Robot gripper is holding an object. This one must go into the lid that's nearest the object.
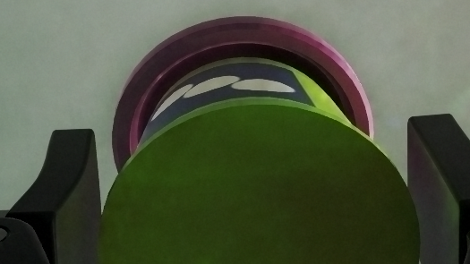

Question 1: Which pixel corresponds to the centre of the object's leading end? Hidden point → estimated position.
(244, 144)

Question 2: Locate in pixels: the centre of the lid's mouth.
(242, 142)

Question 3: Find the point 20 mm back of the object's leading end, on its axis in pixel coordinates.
(245, 184)

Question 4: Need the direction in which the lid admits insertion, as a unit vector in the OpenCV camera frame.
[-0.01, -0.29, 0.96]

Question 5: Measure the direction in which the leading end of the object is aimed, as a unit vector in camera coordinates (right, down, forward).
[0.01, -0.21, 0.98]

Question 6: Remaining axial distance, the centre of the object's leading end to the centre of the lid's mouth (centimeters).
0.28 cm

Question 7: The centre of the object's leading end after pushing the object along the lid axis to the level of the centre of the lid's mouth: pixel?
(243, 138)

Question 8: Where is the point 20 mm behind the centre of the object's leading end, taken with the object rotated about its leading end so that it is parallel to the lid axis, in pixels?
(248, 193)

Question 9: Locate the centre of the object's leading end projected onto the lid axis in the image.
(243, 148)

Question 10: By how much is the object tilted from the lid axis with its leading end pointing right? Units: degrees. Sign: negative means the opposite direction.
+1

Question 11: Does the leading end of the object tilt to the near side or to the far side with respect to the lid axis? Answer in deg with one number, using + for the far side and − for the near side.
+5

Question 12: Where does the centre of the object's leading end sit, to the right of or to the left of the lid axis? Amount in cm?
Right, 0.03 cm

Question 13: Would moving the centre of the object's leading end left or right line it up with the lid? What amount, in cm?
Left, 0.03 cm

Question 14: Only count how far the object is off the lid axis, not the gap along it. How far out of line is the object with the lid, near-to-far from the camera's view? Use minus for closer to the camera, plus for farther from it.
-0.8 mm

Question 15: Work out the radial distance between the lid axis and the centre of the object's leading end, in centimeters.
0.08 cm
